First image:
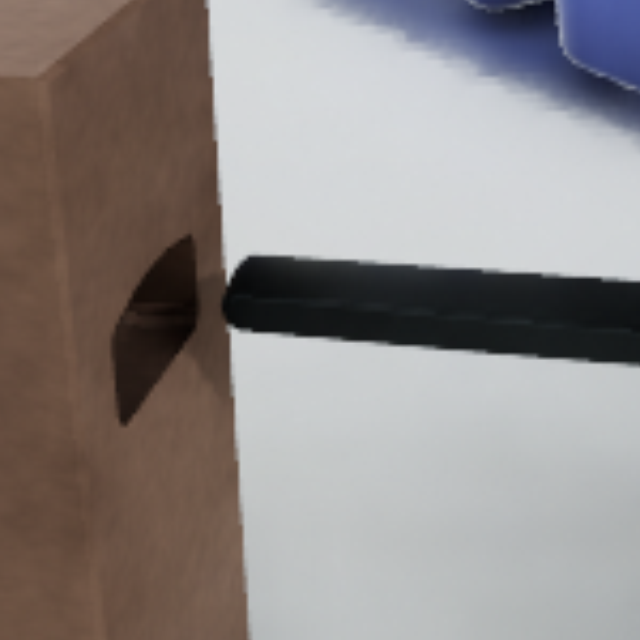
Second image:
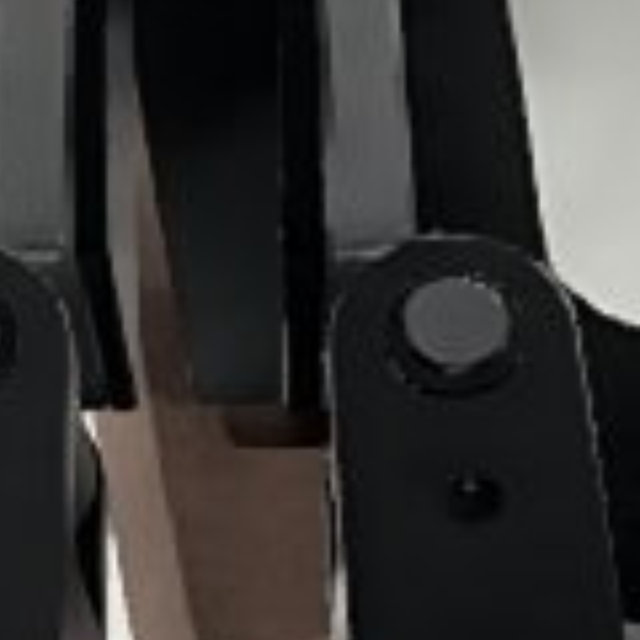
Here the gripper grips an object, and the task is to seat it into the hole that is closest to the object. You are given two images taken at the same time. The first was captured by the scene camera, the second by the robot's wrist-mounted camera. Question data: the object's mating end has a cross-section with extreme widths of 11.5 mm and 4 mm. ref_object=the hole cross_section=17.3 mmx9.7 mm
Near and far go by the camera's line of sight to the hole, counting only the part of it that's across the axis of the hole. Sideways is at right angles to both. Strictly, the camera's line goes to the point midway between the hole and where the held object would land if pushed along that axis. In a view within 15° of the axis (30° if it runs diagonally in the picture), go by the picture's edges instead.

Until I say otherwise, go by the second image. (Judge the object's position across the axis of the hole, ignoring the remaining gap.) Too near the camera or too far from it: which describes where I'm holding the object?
Too near the camera.
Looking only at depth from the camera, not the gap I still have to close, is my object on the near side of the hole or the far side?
It's on the near side.
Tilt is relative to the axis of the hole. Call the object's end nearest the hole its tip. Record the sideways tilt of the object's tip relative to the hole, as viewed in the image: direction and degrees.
Right, 11°
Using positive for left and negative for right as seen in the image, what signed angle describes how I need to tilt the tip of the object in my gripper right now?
11°
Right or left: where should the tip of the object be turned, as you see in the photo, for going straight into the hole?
left
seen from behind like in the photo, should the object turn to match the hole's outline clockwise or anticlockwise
anticlockwise
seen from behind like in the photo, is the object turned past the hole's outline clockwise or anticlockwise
clockwise
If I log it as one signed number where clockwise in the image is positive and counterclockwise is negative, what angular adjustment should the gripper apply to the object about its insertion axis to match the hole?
-7°
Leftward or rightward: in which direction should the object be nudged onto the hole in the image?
Rightward
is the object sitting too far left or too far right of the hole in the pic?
too far left
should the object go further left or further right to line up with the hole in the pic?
further right
